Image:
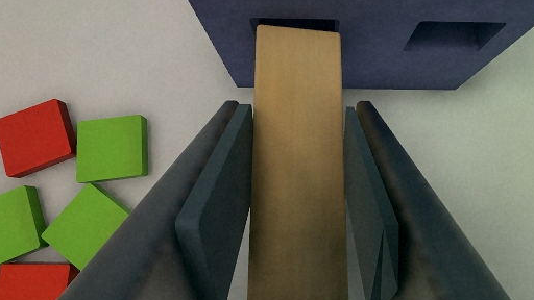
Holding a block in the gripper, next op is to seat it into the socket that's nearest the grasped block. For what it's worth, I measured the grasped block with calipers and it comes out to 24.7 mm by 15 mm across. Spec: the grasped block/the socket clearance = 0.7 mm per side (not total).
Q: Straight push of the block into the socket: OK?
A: Not yet. Twist the block 9 deg counterclockwise, as seen from its tail end. Then slide it straight in.
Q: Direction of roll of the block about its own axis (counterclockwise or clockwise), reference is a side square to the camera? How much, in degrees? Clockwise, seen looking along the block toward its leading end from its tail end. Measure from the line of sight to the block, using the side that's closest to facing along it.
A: Clockwise, 7 deg
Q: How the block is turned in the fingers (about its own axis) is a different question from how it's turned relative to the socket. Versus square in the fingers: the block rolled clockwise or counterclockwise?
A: Clockwise
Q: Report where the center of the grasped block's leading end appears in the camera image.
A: (296, 41)
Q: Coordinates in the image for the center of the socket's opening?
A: (295, 35)
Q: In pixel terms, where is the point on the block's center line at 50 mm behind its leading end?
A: (296, 203)
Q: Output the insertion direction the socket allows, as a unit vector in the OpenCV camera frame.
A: [0.00, -0.98, 0.20]
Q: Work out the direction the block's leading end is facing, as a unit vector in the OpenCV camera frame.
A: [-0.01, -0.98, 0.21]
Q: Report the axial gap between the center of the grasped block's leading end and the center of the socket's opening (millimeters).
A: 1.7 mm
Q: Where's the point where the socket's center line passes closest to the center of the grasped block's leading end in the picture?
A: (295, 40)
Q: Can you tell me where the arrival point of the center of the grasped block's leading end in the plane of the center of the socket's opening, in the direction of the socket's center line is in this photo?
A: (296, 36)
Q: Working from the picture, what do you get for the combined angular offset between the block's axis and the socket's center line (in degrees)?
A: 1 deg
